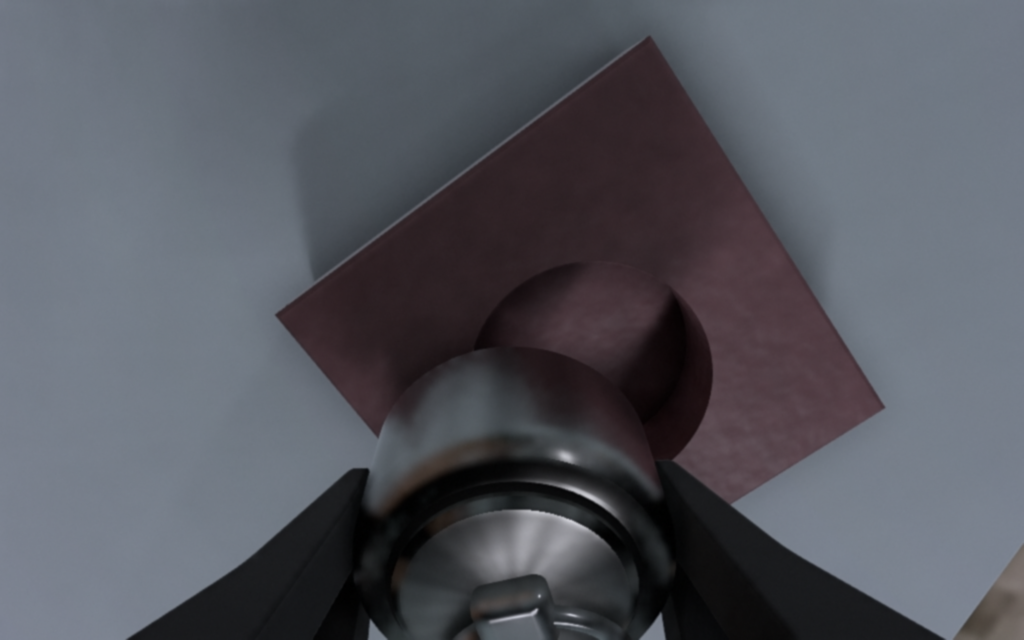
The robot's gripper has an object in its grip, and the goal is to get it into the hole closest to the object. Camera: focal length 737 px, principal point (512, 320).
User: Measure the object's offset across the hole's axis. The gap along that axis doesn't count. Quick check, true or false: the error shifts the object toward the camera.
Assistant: False

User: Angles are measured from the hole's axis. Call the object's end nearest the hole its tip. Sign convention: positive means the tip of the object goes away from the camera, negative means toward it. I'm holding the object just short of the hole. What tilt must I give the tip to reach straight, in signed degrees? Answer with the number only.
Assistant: 9

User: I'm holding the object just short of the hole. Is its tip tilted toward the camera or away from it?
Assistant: Toward the camera.

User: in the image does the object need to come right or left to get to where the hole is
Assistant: right

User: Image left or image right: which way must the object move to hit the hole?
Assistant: Image right

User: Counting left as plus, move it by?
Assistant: -16 mm
